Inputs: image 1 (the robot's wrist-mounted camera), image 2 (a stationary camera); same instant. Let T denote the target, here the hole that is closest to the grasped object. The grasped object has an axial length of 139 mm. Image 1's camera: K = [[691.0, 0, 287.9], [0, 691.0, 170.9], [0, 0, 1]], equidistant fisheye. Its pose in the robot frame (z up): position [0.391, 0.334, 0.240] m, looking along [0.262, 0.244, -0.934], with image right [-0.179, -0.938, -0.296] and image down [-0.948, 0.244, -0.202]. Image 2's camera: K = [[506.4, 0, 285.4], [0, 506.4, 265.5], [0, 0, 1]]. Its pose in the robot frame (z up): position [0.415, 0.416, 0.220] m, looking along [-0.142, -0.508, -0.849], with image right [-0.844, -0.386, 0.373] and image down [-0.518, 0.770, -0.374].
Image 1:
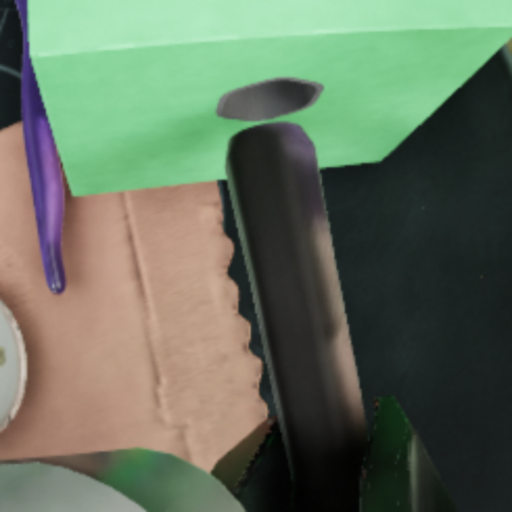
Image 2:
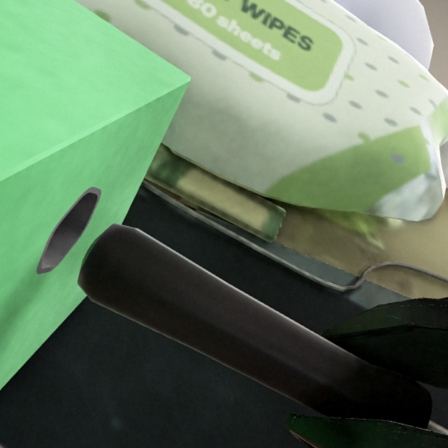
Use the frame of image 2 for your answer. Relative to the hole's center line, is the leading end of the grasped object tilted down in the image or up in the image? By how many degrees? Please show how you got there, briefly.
Leading end at (91, 250)
50 mm back along its center line: (284, 354)
If it were straight, that would be at (280, 360)
The difference has a component of 6.9 px up in the image
At about 4.27 px/mm, that's 6.9 / 4.27 = 1.6 mm
Its rear end leans asin(1.6 / 50) = 2° that way, so its leading end points down in the image
So: down, 2 degrees
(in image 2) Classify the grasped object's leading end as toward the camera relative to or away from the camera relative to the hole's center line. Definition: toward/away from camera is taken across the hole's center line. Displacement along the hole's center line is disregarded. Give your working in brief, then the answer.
Image 2: leading end at (91, 250), hole at (70, 230)
Image 1: leading end at (264, 130), hole at (269, 100)
Let g be the gap along the axis, d the offset away from image 2's camera, and s the offset downward in image 2
s ≈ 1.6 mm
In image 2 it looks 6.0 mm out along the axis: 0.97 g + 0.23 d = 6.0
In image 1 it looks -2.2 mm across the axis (right is positive): 0.6 d - 0.8 s = -2.2
Solving: g = 6.5 mm, d = -1.5 mm
So: toward
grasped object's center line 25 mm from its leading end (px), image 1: (287, 245)
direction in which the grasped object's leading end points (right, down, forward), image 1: [-0.19, -0.94, 0.29]
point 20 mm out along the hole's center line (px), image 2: (148, 276)
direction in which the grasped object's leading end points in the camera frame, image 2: [-0.86, -0.49, -0.13]
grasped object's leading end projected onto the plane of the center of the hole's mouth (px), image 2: (65, 235)
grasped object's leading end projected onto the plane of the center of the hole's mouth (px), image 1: (259, 102)
